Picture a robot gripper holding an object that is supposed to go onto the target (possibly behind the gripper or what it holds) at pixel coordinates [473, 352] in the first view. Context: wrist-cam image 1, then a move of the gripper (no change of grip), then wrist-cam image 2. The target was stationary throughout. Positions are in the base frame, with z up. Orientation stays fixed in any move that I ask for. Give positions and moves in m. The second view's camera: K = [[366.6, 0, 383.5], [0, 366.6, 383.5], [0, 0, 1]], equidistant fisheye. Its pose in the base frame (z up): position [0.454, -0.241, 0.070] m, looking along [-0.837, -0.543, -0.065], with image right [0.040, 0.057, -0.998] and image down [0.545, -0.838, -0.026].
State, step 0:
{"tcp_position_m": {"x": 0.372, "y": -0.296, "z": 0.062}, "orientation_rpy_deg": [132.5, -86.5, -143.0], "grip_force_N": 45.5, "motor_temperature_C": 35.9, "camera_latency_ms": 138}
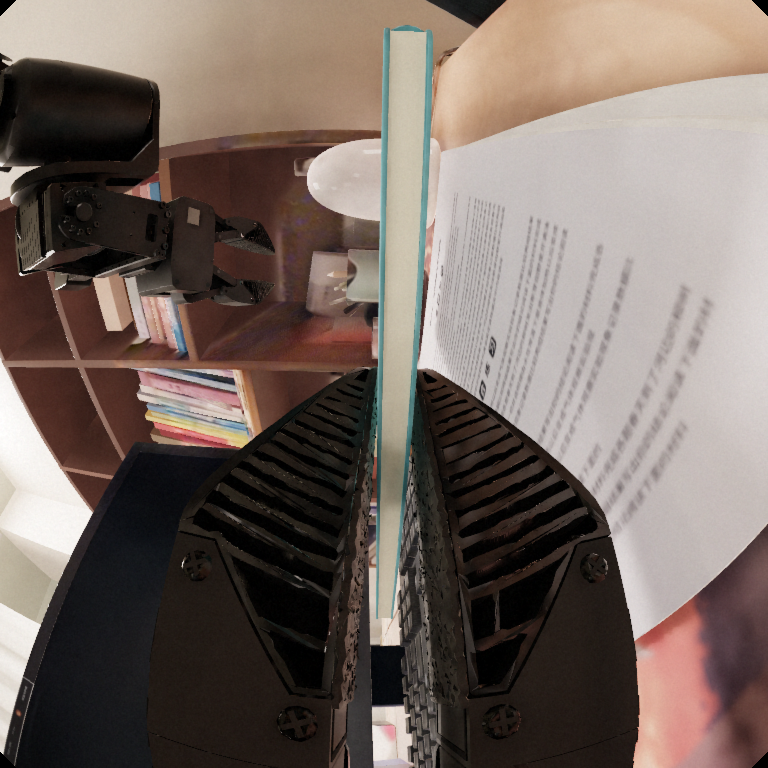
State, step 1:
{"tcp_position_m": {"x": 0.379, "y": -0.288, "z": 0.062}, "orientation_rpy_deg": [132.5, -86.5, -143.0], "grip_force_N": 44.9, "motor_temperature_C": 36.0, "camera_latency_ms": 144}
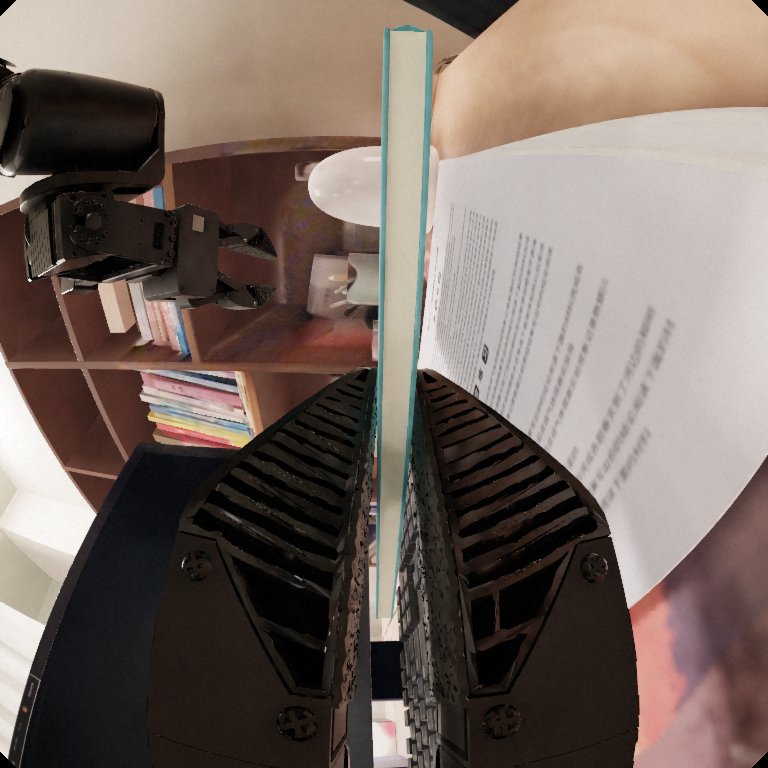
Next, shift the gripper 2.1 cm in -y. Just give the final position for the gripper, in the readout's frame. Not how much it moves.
{"x": 0.379, "y": -0.309, "z": 0.062}
